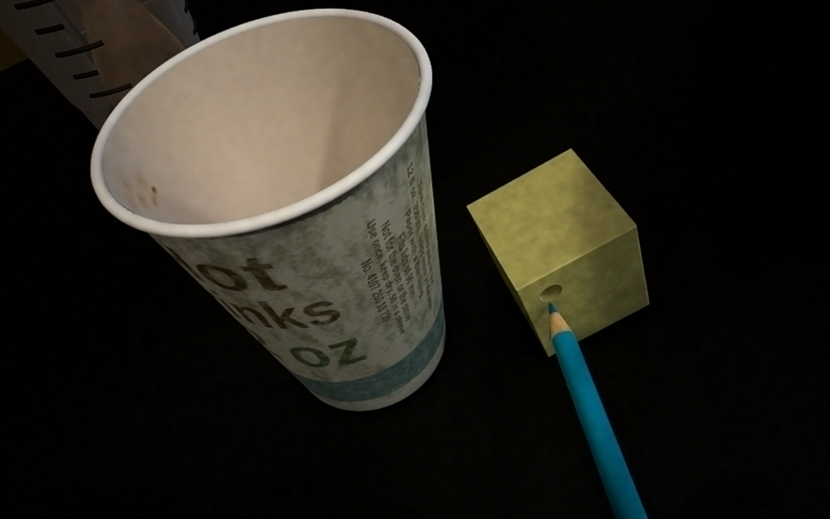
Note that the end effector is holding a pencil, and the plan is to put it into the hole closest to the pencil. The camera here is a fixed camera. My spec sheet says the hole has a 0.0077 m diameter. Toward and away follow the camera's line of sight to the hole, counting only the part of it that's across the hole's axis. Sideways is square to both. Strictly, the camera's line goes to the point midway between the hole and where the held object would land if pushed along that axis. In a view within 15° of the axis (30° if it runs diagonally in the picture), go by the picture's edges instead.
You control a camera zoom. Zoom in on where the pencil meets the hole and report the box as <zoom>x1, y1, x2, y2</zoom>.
<zoom>520, 270, 630, 380</zoom>
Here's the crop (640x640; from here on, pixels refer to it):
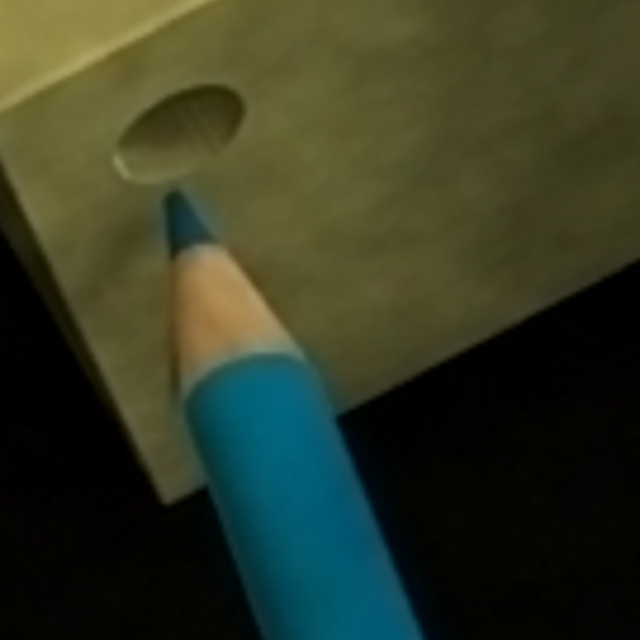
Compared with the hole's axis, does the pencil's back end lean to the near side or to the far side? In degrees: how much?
9° to the near side
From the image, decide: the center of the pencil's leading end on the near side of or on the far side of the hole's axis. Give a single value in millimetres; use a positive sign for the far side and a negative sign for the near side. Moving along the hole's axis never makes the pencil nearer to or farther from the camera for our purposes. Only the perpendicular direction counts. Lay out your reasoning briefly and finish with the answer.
Leading end at (173, 193), hole at (179, 134)
Gap along the axis ≈ 0.7 mm
Pushed straight in, it lands at (166, 184)
Its miss has a component of 36.0 px to the far side
Scale that way ≈ 9.88 px/mm
Offset = 36.0 / 9.88 = 3.6 mm
Final answer: 3.6
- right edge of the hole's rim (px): (241, 97)
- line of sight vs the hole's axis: 58°
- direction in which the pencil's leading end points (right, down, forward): [-0.11, -0.67, 0.73]
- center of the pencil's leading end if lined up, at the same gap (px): (185, 144)
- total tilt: 12°
